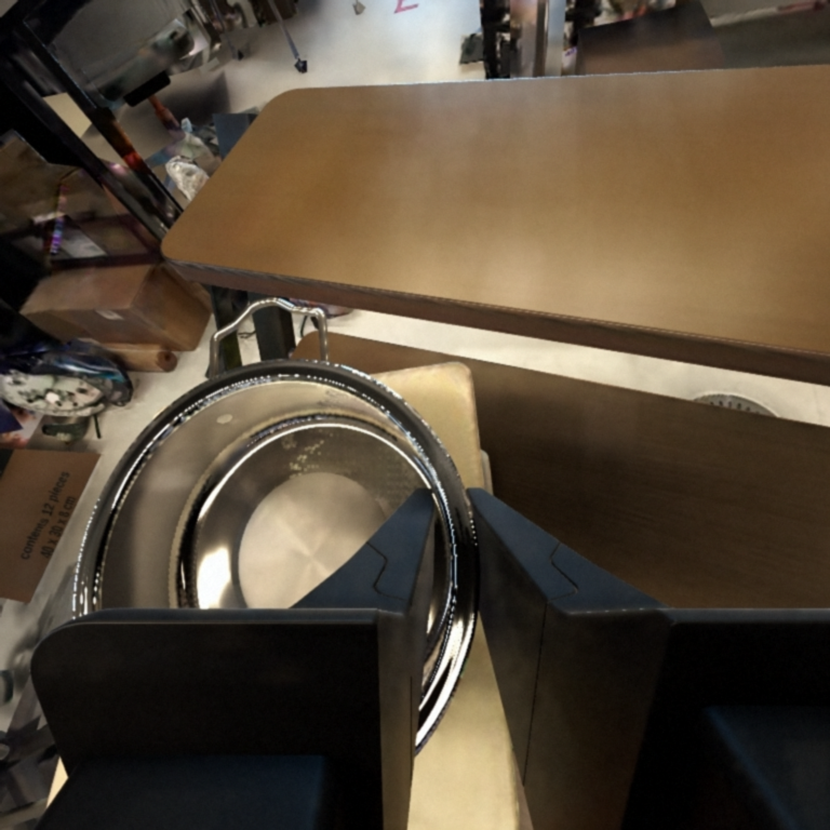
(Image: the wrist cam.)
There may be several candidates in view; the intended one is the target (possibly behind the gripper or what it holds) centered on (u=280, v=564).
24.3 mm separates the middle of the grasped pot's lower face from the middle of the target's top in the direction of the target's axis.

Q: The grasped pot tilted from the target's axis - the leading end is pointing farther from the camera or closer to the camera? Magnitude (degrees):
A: Farther, 3°
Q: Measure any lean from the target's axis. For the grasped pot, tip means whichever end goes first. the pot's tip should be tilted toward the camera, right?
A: yes
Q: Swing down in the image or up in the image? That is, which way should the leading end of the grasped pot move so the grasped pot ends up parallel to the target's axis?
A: Down
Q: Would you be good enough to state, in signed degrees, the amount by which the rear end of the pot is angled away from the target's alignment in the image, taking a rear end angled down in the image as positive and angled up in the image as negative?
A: +10°
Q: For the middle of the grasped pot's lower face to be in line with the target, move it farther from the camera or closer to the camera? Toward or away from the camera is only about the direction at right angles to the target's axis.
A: Farther
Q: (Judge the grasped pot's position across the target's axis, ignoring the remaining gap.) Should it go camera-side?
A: No.
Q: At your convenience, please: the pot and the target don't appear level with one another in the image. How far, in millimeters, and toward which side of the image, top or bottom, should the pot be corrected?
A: Toward the bottom, 5.0 mm
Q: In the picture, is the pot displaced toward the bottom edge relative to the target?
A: No
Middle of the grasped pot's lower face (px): [314, 555]
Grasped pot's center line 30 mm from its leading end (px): [257, 563]
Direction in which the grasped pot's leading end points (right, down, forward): [0.21, 0.26, 0.94]
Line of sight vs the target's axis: 30°
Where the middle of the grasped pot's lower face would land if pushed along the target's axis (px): [345, 564]
